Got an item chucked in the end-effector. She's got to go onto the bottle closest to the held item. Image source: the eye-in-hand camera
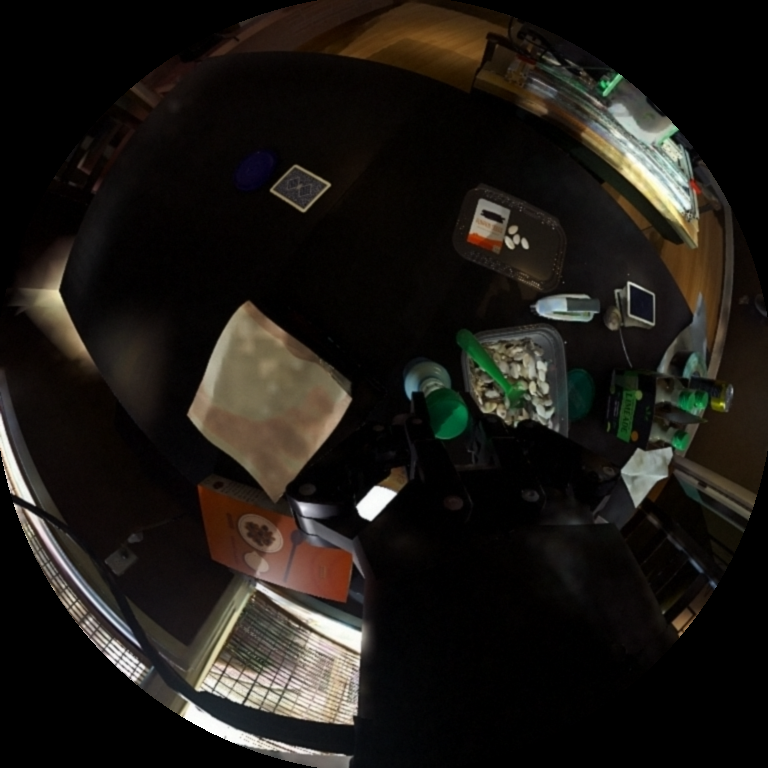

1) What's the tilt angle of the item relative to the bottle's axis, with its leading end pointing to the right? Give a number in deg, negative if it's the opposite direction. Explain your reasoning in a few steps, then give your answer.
Leading end at (442, 407)
10 mm back along its center line: (445, 413)
If it were straight, that would be at (445, 411)
The difference has a component of 0.3 px to the right
At about 1.7 px/mm, that's 0.3 / 1.7 = 0.2 mm
Its back end leans asin(0.2 / 10) = 1° that way, so its leading end points to the left
=> -1
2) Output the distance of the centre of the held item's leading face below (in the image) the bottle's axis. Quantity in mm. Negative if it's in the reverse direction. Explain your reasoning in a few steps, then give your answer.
Leading end at (442, 407), bottle at (437, 398)
Gap along the axis ≈ 44.9 mm
Pushed straight on, it lands at (433, 393)
Its miss has a component of 4.7 px toward the top of the picture
Scale that way ≈ 1.27 px/mm
Offset = 4.7 / 1.27 = 3.7 mm
=> -3.7
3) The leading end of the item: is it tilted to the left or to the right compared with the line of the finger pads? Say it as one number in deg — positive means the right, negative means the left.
0
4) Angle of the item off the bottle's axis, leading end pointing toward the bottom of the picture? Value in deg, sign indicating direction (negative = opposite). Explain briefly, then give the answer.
Leading end at (442, 407)
10 mm back along its center line: (445, 413)
If it were straight, that would be at (445, 411)
The difference has a component of 2.5 px toward the bottom of the picture
At about 1.68 px/mm, that's 2.5 / 1.68 = 1.5 mm
Its back end leans asin(1.5 / 10) = 9° that way, so its leading end points toward the top of the picture
=> -9
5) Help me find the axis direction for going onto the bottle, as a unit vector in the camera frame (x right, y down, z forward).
[0.06, -0.15, 0.99]
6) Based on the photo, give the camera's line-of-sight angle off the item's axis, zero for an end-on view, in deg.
24°
